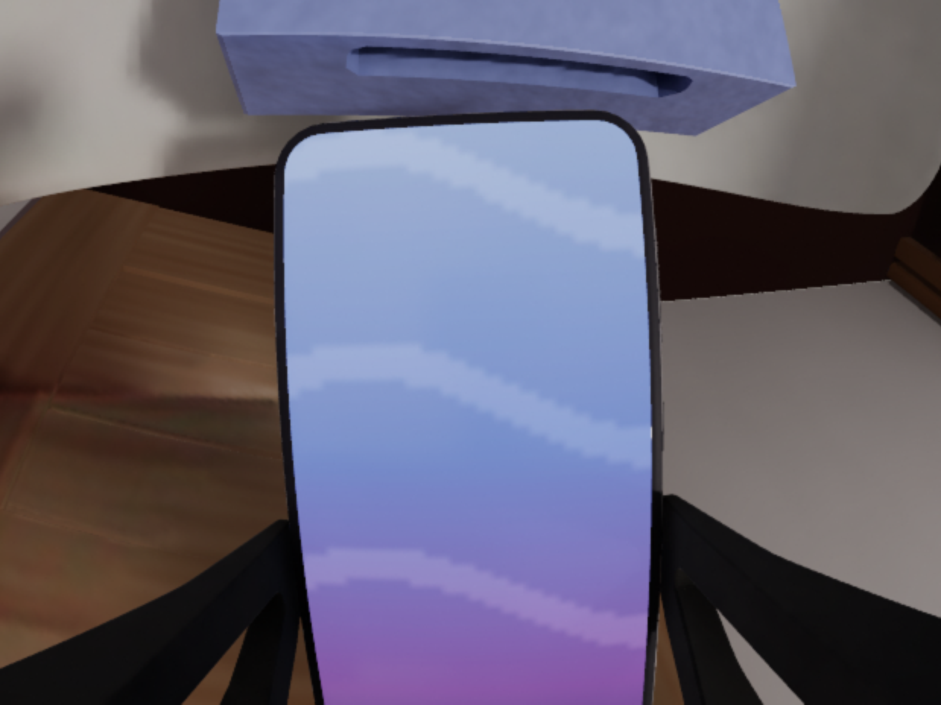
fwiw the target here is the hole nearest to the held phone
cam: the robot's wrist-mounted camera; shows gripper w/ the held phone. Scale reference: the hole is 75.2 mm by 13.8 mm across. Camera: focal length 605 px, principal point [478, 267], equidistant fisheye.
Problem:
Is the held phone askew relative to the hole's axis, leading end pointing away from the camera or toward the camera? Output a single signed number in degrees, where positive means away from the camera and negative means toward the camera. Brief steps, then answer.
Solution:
Leading end at [459, 115]
50 mm back along its center line: [468, 387]
If it were straight, that would be at [468, 388]
The difference has a component of 0.3 px away from the camera
At about 0.73 px/mm, that's 0.3 / 0.73 = 0.4 mm
Its back end leans asin(0.4 / 50) = 0° that way
So: 0

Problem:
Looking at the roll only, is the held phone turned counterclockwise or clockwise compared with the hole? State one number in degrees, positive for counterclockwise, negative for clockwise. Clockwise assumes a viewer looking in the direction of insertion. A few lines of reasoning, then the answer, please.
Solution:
Across its leading end, its midline runs from [304, 126] to [617, 112]
Matched to the hole, that would run from [297, 112] to [604, 124]
So it's rolled about 15° counterclockwise
So: 15

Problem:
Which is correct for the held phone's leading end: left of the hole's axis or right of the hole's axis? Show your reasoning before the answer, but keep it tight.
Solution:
Leading end at [459, 115], hole at [531, 71]
Gap along the axis ≈ 12.3 mm
Pushed straight in, it lands at [457, 57]
Its miss has a component of 73.4 px left
Scale that way ≈ 5.03 px/mm
Offset = 73.4 / 5.03 = 14.6 mm
So: Left

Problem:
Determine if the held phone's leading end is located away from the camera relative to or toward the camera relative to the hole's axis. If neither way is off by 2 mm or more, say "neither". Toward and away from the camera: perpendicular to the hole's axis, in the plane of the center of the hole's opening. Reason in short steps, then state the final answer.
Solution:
Leading end at [459, 115], hole at [531, 71]
Gap along the axis ≈ 12.3 mm
Pushed straight in, it lands at [457, 57]
Its miss has a component of 17.7 px toward the camera
Scale that way ≈ 2.02 px/mm
Offset = 17.7 / 2.02 = 8.8 mm
So: Toward

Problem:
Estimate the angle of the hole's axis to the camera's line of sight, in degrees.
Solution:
67

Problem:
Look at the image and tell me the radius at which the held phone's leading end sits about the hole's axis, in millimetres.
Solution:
17.0
